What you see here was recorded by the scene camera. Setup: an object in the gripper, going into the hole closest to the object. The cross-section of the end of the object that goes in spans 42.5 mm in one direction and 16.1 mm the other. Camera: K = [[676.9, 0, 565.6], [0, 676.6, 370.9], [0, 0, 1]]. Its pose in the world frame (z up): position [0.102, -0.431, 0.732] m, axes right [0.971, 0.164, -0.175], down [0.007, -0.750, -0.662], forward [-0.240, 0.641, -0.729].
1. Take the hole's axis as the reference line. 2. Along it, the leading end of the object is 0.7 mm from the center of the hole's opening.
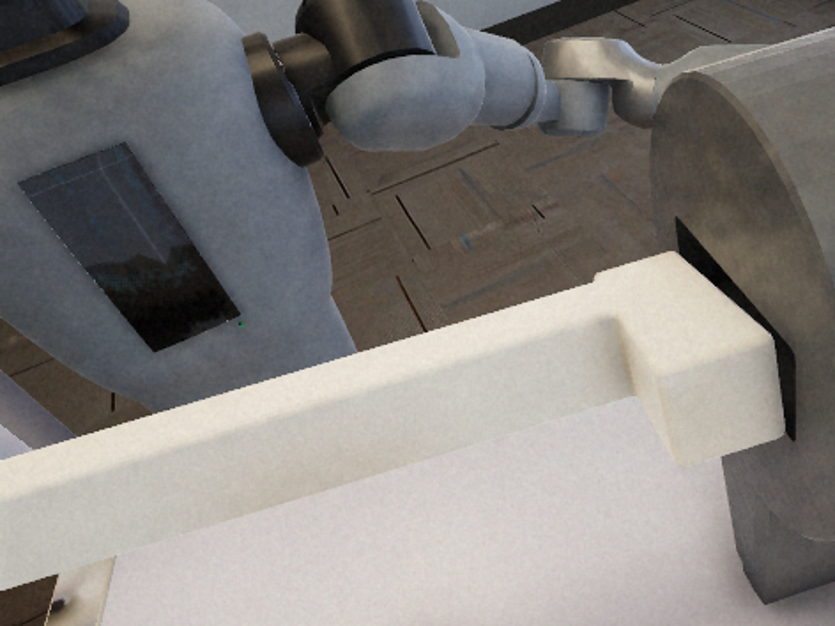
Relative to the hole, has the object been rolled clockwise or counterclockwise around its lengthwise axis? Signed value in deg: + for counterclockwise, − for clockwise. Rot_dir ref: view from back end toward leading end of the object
12
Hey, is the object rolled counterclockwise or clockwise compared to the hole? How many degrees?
counterclockwise, 12°
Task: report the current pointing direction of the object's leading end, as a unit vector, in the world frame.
[0.92, 0.40, 0.00]
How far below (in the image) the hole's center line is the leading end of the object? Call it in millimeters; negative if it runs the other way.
1.8
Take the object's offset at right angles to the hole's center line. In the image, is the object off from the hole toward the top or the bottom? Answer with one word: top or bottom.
bottom
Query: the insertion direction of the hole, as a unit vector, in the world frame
[0.91, 0.41, 0.00]
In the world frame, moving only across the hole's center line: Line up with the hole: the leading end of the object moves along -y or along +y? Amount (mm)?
+y, 0.1 mm
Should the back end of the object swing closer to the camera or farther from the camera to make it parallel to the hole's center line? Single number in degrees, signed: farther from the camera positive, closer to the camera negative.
-1
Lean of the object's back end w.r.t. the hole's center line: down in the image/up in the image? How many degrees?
up, 1°
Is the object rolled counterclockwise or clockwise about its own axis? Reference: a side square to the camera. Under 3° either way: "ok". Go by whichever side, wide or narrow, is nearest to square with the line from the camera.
clockwise
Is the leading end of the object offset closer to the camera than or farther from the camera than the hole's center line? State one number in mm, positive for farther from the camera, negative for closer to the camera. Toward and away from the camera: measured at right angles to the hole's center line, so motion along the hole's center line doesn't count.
1.8
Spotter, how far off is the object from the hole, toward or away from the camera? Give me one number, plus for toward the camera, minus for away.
-1.8 mm
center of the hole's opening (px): [728, 316]
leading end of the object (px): [724, 329]
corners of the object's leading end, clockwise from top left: [675, 247], [777, 334], [790, 438], [689, 326]
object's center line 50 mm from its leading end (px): [420, 422]
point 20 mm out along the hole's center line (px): [606, 354]
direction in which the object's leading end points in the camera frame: [0.96, -0.29, 0.03]
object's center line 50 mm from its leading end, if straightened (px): [421, 425]
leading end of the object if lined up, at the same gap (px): [724, 317]
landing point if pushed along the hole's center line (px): [728, 328]
